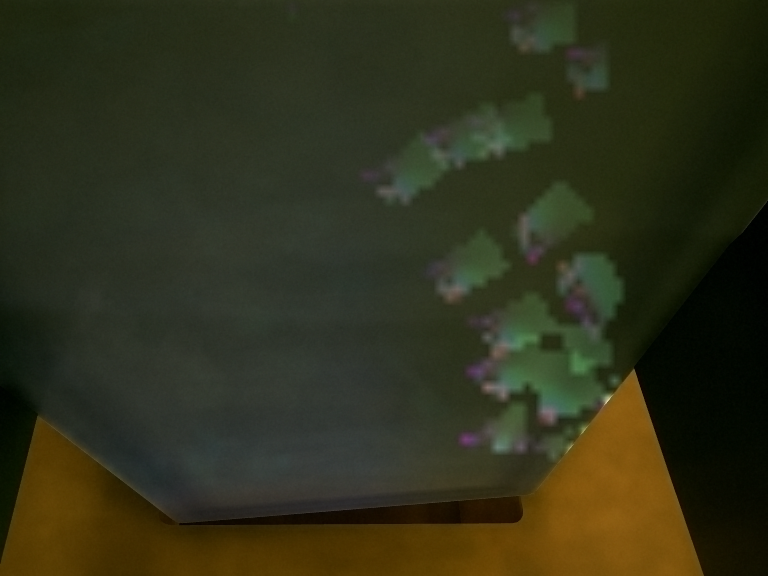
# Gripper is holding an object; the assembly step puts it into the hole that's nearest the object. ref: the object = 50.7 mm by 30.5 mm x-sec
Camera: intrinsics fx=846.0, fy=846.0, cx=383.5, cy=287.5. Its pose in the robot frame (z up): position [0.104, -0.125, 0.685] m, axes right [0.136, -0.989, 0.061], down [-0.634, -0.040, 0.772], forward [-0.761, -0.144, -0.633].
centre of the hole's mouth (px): (342, 424)
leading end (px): (349, 404)
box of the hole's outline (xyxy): [156, 334, 525, 525]
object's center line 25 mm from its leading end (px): (342, 341)
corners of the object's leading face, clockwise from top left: (176, 320), (508, 296), (539, 496), (171, 526)
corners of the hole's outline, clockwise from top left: (177, 334), (492, 343), (525, 523), (156, 525)
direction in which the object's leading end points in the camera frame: [0.00, 0.42, 0.91]
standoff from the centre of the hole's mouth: 8.9 mm
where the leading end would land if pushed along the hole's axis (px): (343, 435)
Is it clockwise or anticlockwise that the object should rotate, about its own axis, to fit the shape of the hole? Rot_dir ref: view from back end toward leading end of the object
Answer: clockwise
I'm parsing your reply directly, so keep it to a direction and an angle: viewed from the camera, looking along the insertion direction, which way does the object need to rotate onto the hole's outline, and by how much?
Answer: clockwise 2°
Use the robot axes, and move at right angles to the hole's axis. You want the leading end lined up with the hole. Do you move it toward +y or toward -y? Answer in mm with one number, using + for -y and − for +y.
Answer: -0.1
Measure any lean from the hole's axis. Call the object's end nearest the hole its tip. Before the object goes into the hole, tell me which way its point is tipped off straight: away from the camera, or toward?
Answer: Away
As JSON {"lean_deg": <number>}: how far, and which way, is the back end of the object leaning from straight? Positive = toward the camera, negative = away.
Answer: {"lean_deg": 16}
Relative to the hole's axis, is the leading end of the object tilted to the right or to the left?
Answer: right
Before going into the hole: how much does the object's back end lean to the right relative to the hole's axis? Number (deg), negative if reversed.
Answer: -5
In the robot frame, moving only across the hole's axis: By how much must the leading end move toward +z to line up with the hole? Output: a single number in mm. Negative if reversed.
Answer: -1.9
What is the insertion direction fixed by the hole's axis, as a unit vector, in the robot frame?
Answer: [-1.00, 0.00, 0.00]
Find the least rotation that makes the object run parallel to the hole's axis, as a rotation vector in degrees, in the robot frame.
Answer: [0, 14, -9]
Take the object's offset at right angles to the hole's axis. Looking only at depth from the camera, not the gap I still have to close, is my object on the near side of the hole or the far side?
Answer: It's on the near side.
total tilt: 17 degrees
